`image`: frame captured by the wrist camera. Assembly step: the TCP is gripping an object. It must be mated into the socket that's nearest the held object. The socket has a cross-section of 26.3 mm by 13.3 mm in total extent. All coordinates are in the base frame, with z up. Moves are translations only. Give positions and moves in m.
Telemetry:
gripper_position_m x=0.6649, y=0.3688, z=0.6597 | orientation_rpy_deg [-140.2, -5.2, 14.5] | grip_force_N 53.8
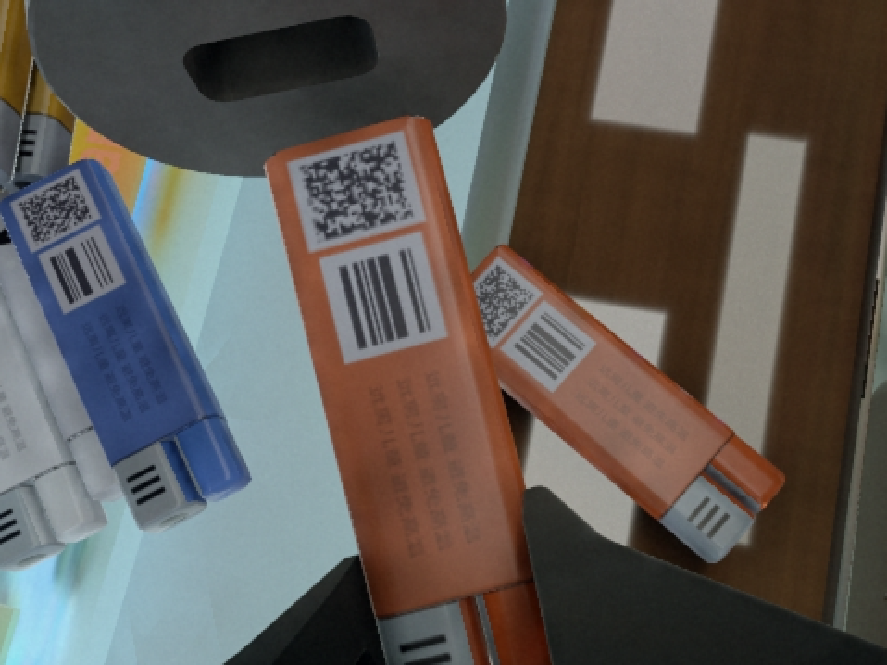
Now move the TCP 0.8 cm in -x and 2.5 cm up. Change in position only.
x=-0.0080, y=0.0000, z=0.0250
